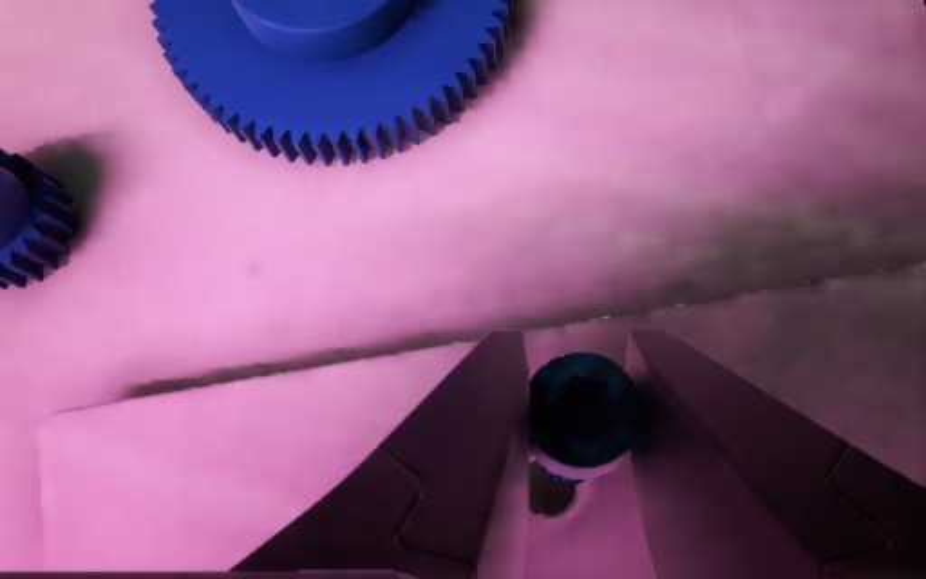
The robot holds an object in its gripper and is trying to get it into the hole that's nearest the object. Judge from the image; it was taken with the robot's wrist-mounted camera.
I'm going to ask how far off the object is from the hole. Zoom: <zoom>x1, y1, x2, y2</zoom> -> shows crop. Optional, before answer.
<zoom>450, 379, 650, 579</zoom>
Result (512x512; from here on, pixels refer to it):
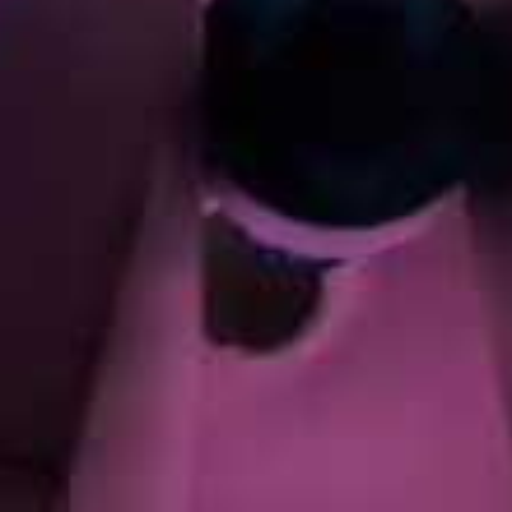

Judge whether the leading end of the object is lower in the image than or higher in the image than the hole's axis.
higher

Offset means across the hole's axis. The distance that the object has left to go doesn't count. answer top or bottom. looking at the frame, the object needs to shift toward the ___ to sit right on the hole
bottom

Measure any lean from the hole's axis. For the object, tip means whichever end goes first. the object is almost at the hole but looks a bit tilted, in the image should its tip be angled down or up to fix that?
its tip should be angled up.
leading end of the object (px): (303, 195)
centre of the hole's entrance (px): (253, 271)
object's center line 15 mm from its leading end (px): (320, 138)
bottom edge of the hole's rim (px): (255, 353)
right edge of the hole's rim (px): (334, 271)

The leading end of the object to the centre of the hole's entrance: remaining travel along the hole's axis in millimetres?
Unclear when looking along the axis: roughly 6 to 21 mm. A side view would help.
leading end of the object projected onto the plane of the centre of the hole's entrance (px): (297, 202)
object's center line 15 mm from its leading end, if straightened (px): (314, 180)
